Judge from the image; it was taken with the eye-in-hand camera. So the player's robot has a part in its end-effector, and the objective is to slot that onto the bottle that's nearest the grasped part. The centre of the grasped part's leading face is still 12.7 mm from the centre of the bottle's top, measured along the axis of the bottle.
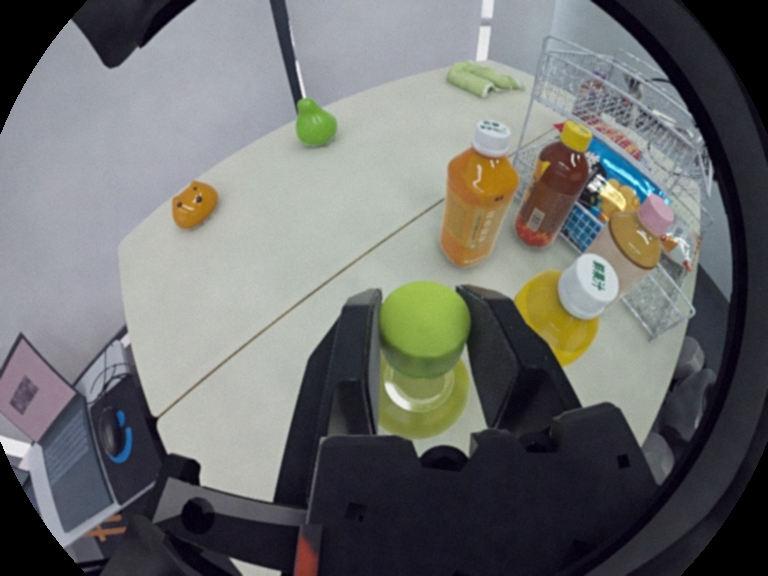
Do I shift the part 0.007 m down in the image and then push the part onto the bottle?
Not yet. Swing the part's tail end 11° down in the image, pivoting on its bottom. Then make that move, and push it straight on.
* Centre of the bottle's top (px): [421, 369]
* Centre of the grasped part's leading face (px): [422, 343]
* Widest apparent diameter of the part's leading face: 81 px
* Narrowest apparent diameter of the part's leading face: 71 px
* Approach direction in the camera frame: [0.07, 0.48, 0.87]
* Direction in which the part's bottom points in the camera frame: [0.06, 0.63, 0.77]
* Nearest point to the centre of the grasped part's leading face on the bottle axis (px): [423, 361]
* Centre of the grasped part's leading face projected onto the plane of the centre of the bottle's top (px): [420, 352]
